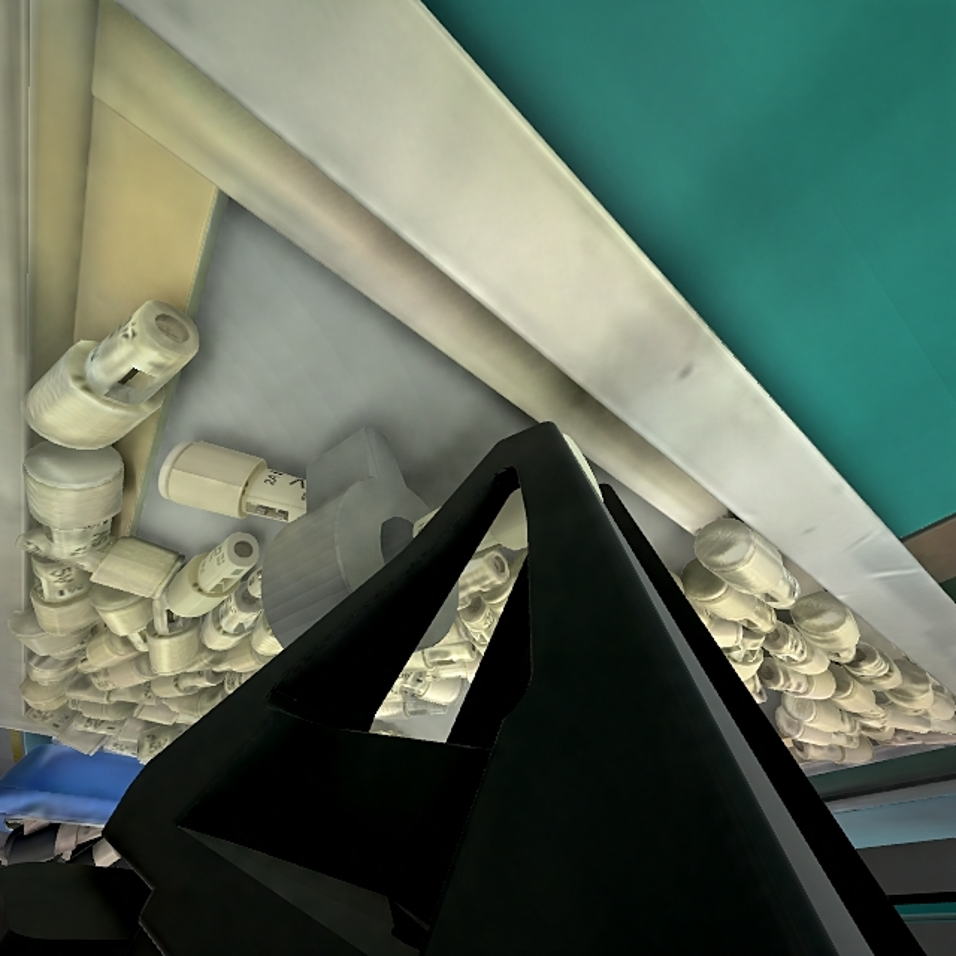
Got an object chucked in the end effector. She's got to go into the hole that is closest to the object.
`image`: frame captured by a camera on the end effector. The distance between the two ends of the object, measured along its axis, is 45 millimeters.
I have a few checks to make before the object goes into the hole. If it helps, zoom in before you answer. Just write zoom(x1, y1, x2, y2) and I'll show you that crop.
zoom(310, 360, 630, 680)
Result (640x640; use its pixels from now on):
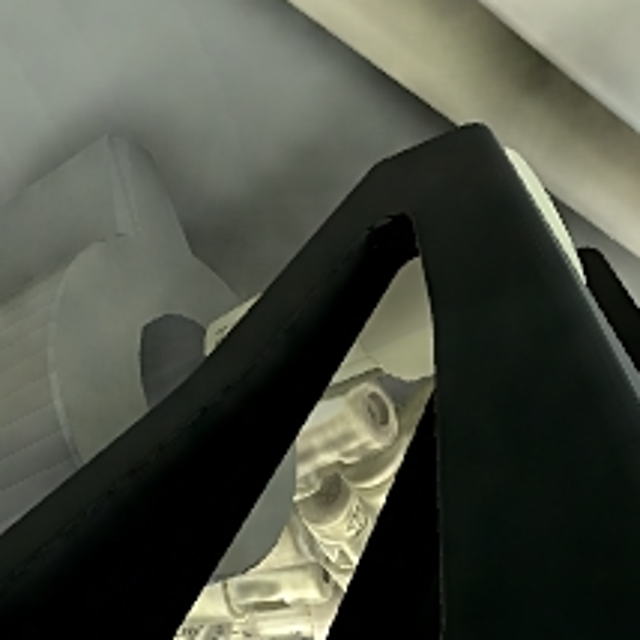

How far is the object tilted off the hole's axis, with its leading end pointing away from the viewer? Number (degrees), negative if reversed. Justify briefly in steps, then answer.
If it were straight, the object would be seen about 58° from end-on
It's seen about 55° from end-on
Its rear end leans 58 - 55 = 3° toward the viewer, so its leading end points away from the viewer
=> 3
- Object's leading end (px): (234, 372)
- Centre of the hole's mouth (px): (195, 390)
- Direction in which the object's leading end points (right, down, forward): [-0.80, 0.44, 0.41]
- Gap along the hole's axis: 6.4 mm
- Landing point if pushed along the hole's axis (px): (197, 390)
